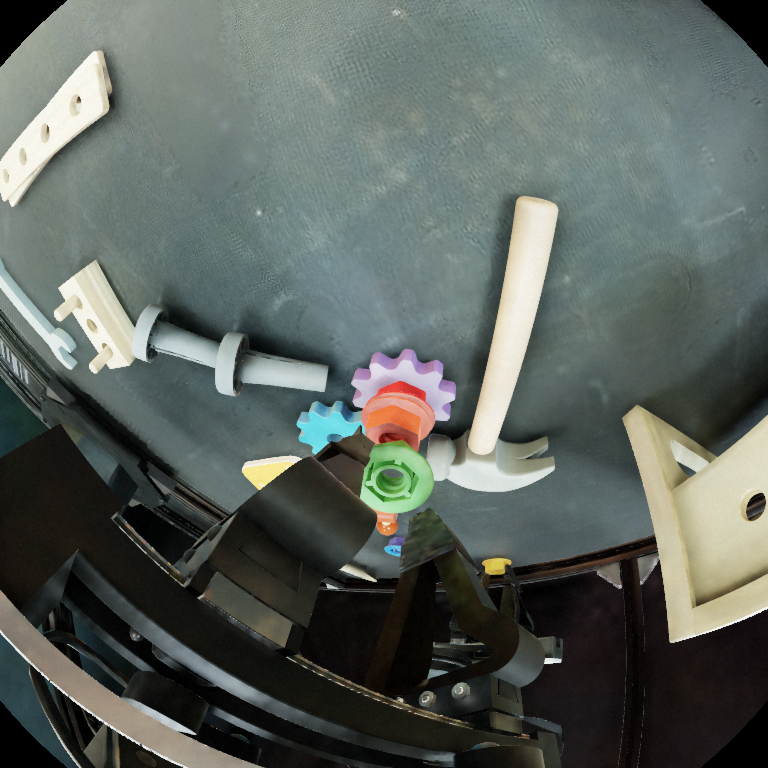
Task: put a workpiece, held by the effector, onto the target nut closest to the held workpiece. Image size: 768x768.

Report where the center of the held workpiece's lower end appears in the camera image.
x=393, y=465
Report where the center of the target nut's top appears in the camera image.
x=391, y=441
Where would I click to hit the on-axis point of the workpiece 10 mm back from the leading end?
x=391, y=478
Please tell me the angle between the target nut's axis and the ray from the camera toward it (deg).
53.9
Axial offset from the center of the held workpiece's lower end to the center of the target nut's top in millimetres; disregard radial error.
12.6 mm
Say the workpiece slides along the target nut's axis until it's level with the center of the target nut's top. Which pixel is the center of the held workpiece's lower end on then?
x=398, y=443
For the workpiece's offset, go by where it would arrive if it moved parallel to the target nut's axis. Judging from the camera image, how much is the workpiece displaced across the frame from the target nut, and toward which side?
3.0 mm toward the right
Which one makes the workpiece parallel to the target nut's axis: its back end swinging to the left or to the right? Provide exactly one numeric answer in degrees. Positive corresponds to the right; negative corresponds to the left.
-0.7
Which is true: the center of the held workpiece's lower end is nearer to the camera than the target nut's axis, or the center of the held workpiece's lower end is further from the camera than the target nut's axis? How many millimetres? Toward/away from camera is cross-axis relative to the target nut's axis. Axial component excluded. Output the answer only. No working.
0.1 mm further
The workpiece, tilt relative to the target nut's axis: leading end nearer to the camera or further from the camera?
further
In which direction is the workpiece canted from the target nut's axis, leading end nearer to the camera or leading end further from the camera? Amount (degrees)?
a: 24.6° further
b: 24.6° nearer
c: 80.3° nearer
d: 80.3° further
a
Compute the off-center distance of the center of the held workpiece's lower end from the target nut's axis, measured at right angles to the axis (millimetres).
3.0
